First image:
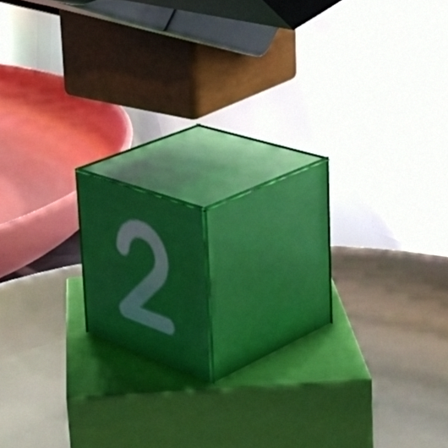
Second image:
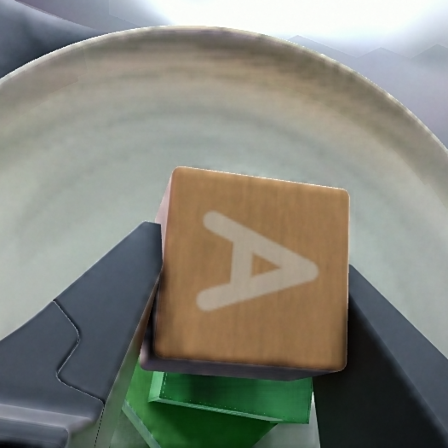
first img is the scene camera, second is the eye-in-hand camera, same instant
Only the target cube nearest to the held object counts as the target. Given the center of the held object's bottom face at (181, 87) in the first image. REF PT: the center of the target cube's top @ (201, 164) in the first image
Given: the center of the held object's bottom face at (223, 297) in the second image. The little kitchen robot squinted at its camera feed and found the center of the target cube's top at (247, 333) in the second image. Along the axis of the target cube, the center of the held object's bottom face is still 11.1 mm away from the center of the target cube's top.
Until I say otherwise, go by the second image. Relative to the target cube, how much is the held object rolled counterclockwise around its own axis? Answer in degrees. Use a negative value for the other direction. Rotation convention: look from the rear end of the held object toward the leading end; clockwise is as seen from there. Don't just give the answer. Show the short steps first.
Across its leading end, its midline runs from (146, 290) to (297, 305)
Matched to the target cube, that would run from (147, 282) to (296, 312)
So it's rolled about 6° counterclockwise
=> 6
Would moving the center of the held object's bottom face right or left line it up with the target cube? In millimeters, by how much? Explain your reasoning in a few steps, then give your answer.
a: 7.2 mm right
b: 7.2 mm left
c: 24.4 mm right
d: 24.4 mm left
Leading end at (223, 297), target cube at (247, 333)
Gap along the axis ≈ 11.1 mm
Pushed straight on, it lands at (213, 306)
Its miss has a component of 34.8 px left
Scale that way ≈ 4.8 px/mm
Offset = 34.8 / 4.8 = 7.2 mm
=> a
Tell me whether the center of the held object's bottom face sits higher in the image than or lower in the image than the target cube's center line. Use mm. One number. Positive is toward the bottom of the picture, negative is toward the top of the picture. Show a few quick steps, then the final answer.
Leading end at (223, 297), target cube at (247, 333)
Gap along the axis ≈ 11.1 mm
Pushed straight on, it lands at (213, 306)
Its miss has a component of 26.0 px toward the top of the picture
Scale that way ≈ 4.92 px/mm
Offset = 26.0 / 4.92 = 5.3 mm
=> -5.3
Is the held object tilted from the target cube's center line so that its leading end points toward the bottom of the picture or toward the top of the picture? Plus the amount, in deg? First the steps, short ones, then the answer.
Leading end at (223, 297)
20 mm back along its center line: (246, 277)
If it were straight, that would be at (246, 277)
The difference has a component of 0.6 px toward the top of the picture
At about 6.05 px/mm, that's 0.6 / 6.05 = 0.1 mm
Its rear end leans asin(0.1 / 20) = 0° that way
=> 0 degrees
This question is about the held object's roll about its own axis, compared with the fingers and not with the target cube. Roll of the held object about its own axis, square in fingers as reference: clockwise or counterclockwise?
Counterclockwise
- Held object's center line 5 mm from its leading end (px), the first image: (179, 59)
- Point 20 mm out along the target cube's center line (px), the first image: (195, 50)
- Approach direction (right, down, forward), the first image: [0.07, 0.95, 0.31]
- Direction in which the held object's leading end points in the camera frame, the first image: [0.06, 0.95, 0.31]
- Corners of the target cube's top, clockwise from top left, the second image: (188, 245), (328, 275), (309, 424), (157, 398)
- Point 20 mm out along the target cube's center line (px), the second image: (272, 320)
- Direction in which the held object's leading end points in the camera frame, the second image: [-0.25, 0.29, 0.92]
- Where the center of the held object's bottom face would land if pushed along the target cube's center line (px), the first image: (184, 149)
